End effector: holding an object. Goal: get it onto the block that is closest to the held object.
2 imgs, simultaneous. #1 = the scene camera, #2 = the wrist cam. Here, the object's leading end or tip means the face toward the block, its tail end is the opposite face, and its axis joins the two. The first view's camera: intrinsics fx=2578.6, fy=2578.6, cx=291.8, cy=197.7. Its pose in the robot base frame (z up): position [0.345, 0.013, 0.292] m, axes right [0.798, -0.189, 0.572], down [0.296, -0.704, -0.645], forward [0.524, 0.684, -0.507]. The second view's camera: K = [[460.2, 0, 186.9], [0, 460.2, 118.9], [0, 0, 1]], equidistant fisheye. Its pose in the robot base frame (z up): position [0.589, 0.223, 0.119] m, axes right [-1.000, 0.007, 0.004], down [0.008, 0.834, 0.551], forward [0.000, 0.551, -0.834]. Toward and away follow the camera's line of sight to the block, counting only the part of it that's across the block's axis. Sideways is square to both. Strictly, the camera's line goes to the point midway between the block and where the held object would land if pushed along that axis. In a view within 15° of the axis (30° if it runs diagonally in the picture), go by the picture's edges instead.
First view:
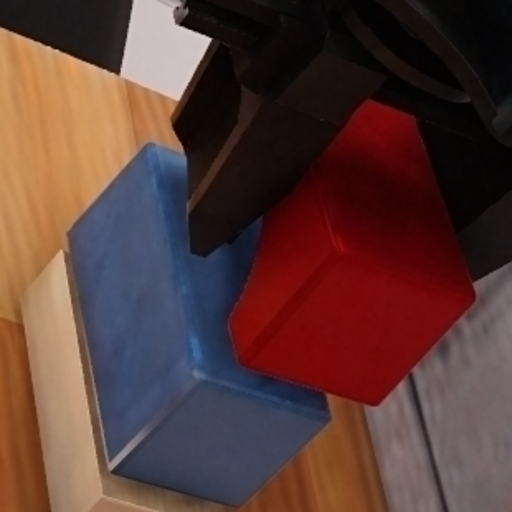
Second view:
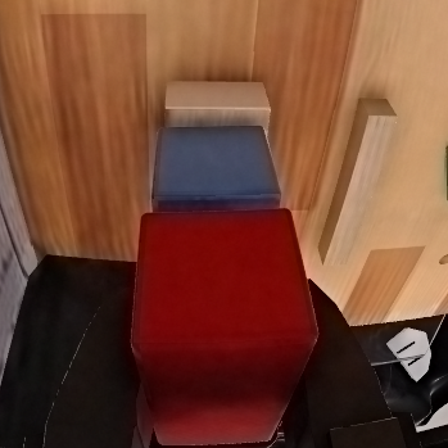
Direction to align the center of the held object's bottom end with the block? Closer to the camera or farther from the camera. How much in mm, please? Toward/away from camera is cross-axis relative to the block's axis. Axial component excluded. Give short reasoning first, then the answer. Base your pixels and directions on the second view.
The second view: leading end at (213, 294), block at (212, 277)
The first view: leading end at (271, 261), block at (240, 275)
Let g be the gap along the axis, d the offset away from the second view's camera, and s the offset to the right in the second view
s ≈ 0.0 mm
In the second view it looks 4.3 mm out along the axis: 0.8 g + 0.6 d = 4.3
In the first view it looks 2.5 mm across the axis (right is positive): -0.66 d - 0.75 s = 2.5
Solving: g = 8.2 mm, d = -3.8 mm
Final answer: farther, 3.8 mm

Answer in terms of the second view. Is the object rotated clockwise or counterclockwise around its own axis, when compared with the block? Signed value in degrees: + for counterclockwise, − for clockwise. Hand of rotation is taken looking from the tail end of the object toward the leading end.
1

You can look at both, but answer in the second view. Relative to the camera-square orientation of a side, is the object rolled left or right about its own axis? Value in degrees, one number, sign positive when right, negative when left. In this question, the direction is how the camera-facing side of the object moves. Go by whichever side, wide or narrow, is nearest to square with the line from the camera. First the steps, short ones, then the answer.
Across its leading end, its midline runs from (151, 295) to (274, 291)
Square to the camera, that would run from (151, 297) to (274, 289)
So it's rolled about 3° right
Final answer: 3

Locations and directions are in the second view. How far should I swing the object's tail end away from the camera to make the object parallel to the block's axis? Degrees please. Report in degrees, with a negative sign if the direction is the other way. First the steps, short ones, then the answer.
If it were straight, the object would be seen about 55° from end-on
It's seen about 56° from end-on
Its tail end leans 56 - 55 = 1° farther from the camera, so its leading end points closer to the camera
Final answer: -1
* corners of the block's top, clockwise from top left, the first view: (145, 134), (277, 183), (340, 424), (198, 379)
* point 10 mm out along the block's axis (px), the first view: (272, 239)
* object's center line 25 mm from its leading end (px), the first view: (353, 167)
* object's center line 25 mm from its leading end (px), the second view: (218, 388)
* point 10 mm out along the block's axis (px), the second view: (213, 308)
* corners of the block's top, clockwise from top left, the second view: (147, 194), (284, 192), (257, 331), (160, 333)
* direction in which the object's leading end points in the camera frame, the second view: [-0.01, -0.56, 0.83]
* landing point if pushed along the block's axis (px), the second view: (211, 268)
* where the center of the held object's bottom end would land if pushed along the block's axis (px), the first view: (245, 290)

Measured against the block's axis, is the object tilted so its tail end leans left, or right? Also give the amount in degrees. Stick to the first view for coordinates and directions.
left, 1 degree

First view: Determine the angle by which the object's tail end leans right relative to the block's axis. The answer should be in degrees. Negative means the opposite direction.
-1
